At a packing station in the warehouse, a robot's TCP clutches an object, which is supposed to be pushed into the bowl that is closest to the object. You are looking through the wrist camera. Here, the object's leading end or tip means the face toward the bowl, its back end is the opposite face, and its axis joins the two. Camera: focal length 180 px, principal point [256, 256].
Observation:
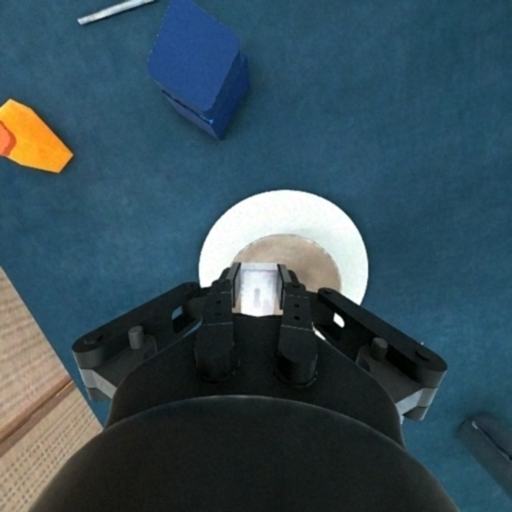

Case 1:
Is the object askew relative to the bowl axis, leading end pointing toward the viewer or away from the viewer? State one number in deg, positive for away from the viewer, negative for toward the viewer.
-14

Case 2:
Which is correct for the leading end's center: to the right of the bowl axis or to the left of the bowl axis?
Left

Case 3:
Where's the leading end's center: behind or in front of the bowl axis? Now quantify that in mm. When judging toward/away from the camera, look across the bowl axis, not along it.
In front, 11.4 mm

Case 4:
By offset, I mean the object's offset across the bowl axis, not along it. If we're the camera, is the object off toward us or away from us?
toward us
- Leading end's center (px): [258, 288]
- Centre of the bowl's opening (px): [282, 292]
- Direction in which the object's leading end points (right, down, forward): [0.04, -0.46, 0.89]
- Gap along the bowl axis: 11.6 mm
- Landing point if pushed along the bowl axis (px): [258, 284]
